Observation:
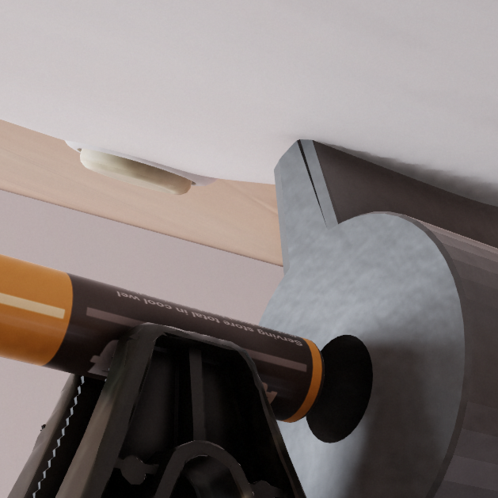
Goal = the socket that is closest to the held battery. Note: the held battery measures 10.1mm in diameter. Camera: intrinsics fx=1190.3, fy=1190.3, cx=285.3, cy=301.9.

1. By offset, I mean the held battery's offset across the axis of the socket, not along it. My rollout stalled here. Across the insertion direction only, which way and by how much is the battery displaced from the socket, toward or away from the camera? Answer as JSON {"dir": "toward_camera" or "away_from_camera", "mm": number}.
{"dir": "away_from_camera", "mm": 3.2}

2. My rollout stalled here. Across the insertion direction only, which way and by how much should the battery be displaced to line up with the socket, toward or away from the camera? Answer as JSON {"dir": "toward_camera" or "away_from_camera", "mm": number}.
{"dir": "toward_camera", "mm": 3.2}

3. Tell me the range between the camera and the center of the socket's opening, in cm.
14.1 cm

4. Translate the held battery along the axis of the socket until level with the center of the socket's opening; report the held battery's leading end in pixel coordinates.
(321, 386)

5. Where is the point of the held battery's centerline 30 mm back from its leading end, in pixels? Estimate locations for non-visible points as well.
(73, 324)

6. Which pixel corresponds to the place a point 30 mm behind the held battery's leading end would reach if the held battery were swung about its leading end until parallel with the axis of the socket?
(73, 325)

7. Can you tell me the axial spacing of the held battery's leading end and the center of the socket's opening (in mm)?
2.9 mm

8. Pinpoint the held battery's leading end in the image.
(301, 381)

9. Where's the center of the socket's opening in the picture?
(337, 388)

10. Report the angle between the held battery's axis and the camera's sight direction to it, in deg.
56°
